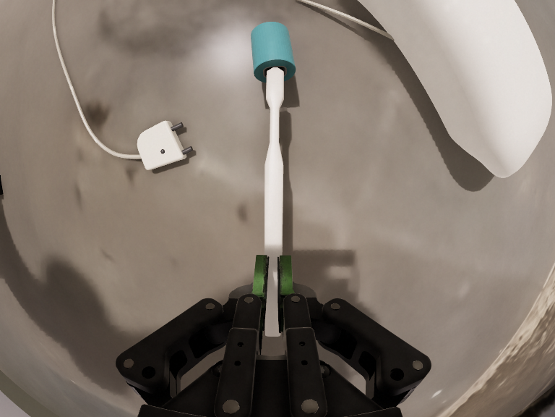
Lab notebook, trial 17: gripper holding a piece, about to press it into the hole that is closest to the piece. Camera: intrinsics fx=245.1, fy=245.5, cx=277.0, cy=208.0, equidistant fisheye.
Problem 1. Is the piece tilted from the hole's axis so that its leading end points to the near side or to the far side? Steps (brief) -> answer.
If it were straight, the piece would be seen about 53° from end-on
It's seen about 60° from end-on
Its tail end leans 60 - 53 = 7° to the far side, so its leading end points to the near side
Answer: Near side
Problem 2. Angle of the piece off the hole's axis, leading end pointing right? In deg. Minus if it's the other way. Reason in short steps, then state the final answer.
Leading end at (275, 68)
50 mm back along its center line: (274, 134)
If it were straight, that would be at (283, 131)
The difference has a component of 9.7 px left
At about 1.57 px/mm, that's 9.7 / 1.57 = 6.2 mm
Its tail end leans asin(6.2 / 50) = 7° that way, so its leading end points right
Answer: 7
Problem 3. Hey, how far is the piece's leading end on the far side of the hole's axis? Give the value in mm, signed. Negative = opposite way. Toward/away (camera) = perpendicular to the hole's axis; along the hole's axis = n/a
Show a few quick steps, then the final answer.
Leading end at (275, 68), hole at (274, 72)
Gap along the axis ≈ 2.0 mm
Pushed straight in, it lands at (275, 66)
Its miss has a component of 5.7 px to the near side
Scale that way ≈ 0.8 px/mm
Offset = 5.7 / 0.8 = 7.1 mm
Answer: -7.1
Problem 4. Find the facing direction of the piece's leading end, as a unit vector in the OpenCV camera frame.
[0.01, -1.00, -0.04]
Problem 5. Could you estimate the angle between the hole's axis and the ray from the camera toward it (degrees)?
53
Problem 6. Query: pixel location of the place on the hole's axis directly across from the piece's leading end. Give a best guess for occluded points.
(275, 74)
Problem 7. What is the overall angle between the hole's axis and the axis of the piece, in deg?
10
